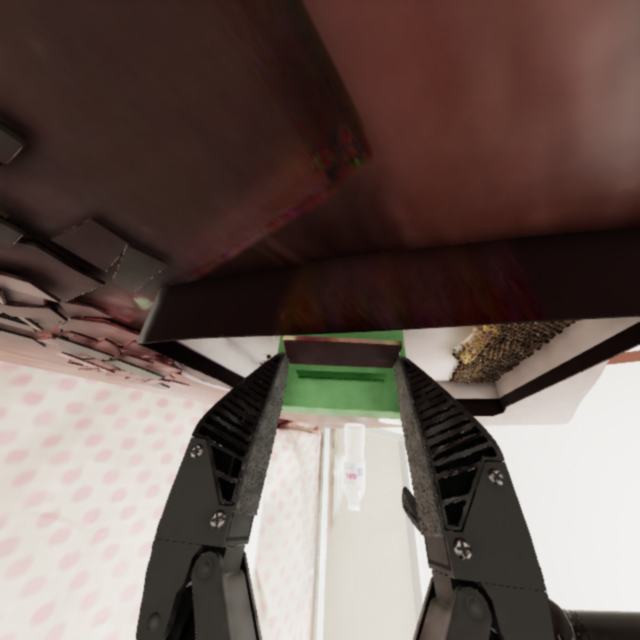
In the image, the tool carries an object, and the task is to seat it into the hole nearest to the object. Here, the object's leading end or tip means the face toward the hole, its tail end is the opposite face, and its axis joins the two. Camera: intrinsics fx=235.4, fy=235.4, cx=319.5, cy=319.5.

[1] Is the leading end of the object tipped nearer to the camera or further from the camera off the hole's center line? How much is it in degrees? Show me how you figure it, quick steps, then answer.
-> Leading end at (339, 364)
20 mm back along its center line: (340, 344)
If it were straight, that would be at (339, 350)
The difference has a component of 6.5 px further from the camera
At about 1.84 px/mm, that's 6.5 / 1.84 = 3.5 mm
Its tail end leans asin(3.5 / 20) = 10° that way, so its leading end points nearer to the camera
Answer: nearer, 10°
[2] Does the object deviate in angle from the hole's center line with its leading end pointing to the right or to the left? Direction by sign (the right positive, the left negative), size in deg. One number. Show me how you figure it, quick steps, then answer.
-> Leading end at (339, 364)
20 mm back along its center line: (340, 344)
If it were straight, that would be at (339, 350)
The difference has a component of 1.0 px to the right
At about 2.01 px/mm, that's 1.0 / 2.01 = 0.5 mm
Its tail end leans asin(0.5 / 20) = 1° that way, so its leading end points to the left
Answer: -1
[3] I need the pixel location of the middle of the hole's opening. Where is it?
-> (340, 375)
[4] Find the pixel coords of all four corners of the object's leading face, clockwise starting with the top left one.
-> (290, 360), (391, 365), (392, 369), (289, 363)
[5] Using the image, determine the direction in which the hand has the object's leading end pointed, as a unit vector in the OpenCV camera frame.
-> [0.05, 0.65, 0.76]
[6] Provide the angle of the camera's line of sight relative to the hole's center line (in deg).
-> 17°
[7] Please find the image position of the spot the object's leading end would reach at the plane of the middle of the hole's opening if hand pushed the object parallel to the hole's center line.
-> (340, 379)
